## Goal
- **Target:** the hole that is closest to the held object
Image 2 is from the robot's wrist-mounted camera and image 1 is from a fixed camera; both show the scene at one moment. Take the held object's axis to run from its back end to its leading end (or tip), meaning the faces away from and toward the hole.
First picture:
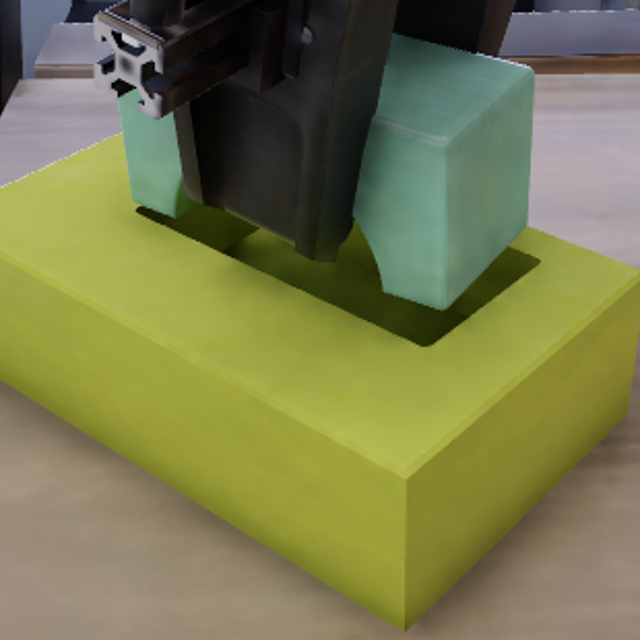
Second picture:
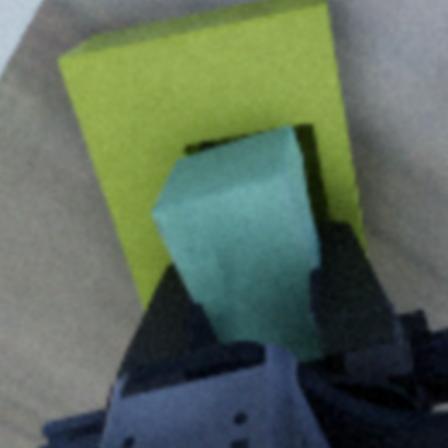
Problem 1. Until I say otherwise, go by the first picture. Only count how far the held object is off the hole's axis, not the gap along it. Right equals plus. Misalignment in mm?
-0.6 mm
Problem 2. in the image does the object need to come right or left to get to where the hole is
right
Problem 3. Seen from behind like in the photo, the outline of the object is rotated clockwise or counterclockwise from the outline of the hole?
counterclockwise
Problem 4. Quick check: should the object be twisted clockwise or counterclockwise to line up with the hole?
clockwise
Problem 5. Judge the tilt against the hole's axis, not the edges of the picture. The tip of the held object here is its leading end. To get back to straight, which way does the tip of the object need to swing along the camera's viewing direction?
Toward the camera
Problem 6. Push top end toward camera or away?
away
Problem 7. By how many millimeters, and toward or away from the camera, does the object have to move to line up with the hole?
1.9 mm toward the camera.
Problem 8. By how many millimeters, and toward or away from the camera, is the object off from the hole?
1.9 mm away from the camera.
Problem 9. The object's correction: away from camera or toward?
Toward the camera.
